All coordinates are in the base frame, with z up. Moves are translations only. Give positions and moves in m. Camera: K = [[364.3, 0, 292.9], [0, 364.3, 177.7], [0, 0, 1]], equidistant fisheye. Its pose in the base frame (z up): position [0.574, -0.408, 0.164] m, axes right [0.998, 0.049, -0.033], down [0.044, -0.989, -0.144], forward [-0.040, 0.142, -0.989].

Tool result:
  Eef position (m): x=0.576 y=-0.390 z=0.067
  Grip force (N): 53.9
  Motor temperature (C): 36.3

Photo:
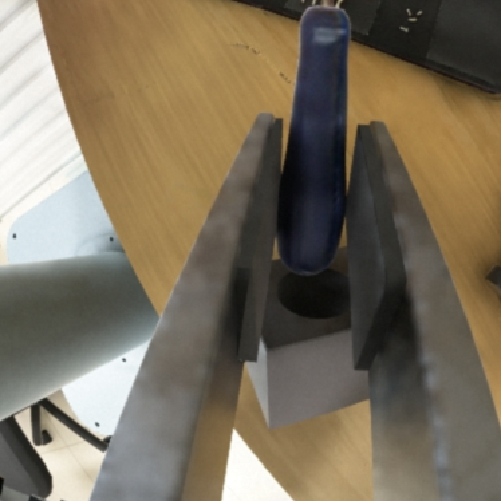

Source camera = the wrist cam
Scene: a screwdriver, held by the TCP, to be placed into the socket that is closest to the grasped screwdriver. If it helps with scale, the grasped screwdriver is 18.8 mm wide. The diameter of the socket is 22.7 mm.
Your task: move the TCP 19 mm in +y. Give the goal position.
x=0.576 y=-0.371 z=0.067

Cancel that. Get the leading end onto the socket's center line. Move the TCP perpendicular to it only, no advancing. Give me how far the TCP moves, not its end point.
x=0.004 y=-0.003 z=0.006
